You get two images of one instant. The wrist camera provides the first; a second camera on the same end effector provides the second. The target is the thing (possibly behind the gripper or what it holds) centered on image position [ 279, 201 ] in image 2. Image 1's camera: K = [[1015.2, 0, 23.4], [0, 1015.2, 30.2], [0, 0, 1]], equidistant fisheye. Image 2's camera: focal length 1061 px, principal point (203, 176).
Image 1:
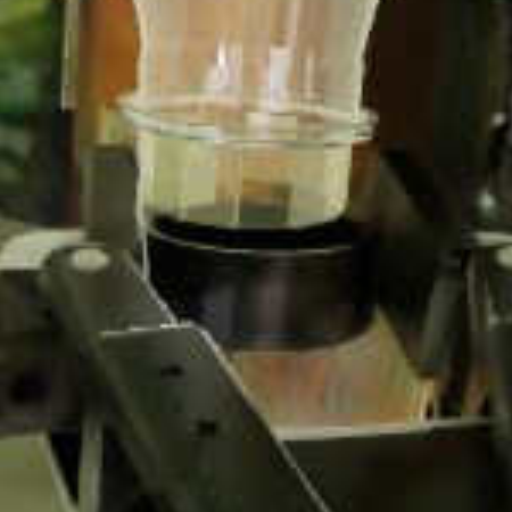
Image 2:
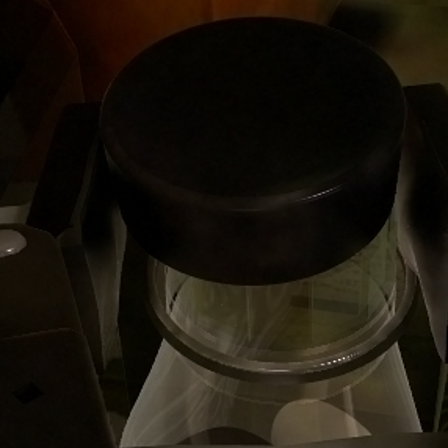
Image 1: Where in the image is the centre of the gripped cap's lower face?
(259, 224)
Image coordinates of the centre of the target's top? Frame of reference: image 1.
(240, 201)
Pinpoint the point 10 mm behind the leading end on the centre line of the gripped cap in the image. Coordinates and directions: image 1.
(256, 284)
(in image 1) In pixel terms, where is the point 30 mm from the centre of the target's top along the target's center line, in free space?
(222, 374)
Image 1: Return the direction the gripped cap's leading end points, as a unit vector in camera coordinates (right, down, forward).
[0.01, -1.00, -0.03]
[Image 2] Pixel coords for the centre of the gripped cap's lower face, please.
(256, 185)
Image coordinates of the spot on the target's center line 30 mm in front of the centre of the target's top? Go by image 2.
(279, 16)
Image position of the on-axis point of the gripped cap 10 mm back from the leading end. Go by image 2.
(251, 130)
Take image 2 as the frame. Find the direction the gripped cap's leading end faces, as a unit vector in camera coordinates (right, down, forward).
[0.09, 0.74, 0.67]
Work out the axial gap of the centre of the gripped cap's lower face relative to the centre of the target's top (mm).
3.5
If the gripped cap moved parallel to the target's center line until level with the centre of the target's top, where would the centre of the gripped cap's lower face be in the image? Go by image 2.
(256, 204)
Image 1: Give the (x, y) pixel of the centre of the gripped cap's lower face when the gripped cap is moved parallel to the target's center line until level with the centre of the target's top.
(261, 202)
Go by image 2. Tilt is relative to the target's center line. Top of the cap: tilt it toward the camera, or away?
Away
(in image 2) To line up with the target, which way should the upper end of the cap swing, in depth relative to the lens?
Away from the lens
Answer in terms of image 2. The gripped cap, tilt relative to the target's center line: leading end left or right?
Right
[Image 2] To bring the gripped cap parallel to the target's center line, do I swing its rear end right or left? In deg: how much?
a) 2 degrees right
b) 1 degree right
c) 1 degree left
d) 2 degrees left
a
